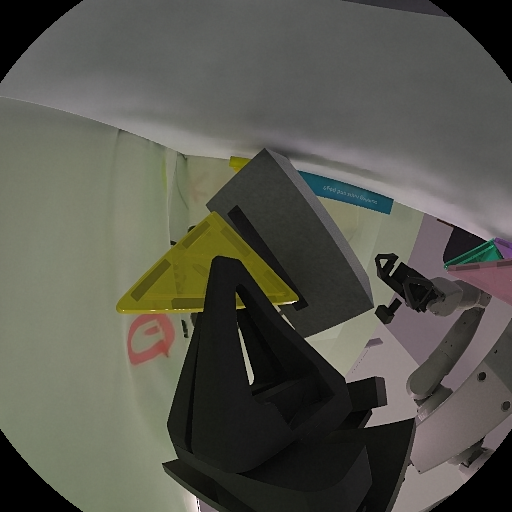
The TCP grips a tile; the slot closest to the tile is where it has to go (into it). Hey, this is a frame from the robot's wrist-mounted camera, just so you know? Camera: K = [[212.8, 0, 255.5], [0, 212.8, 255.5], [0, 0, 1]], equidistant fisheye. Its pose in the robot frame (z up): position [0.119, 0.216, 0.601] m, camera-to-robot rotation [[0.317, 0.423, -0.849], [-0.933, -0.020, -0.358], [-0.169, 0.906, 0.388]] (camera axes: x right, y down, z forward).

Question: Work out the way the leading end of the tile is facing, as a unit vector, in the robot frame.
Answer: [-0.81, -0.54, -0.23]

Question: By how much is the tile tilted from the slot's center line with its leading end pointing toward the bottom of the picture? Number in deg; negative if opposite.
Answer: -14.8

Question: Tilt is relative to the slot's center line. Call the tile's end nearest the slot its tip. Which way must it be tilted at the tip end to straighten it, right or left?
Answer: right

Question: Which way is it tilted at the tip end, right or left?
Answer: left

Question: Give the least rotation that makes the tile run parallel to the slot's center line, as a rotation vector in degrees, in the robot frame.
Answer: [-9, 10, 9]

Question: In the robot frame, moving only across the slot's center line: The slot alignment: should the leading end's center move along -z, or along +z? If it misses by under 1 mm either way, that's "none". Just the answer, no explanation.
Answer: +z

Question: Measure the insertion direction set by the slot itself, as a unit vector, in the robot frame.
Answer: [-0.74, -0.67, 0.00]

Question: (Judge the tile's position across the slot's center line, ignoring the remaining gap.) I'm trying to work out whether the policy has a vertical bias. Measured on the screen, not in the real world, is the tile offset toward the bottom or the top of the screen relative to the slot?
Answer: Top

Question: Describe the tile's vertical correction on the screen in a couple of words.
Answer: Move it down

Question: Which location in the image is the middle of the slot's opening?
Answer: (268, 259)

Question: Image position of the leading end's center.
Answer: (256, 258)

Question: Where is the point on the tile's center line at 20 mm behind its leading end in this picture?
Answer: (245, 281)

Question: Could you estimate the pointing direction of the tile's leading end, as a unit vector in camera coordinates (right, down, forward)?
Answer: [0.28, -0.54, 0.79]

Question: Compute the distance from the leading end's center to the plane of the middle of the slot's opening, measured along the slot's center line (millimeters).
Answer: 9.3 mm

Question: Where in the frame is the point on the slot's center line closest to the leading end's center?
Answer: (262, 264)

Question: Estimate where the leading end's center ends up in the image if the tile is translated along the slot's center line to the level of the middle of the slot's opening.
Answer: (262, 254)

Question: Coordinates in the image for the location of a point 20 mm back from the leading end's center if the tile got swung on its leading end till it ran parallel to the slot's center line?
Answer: (240, 271)
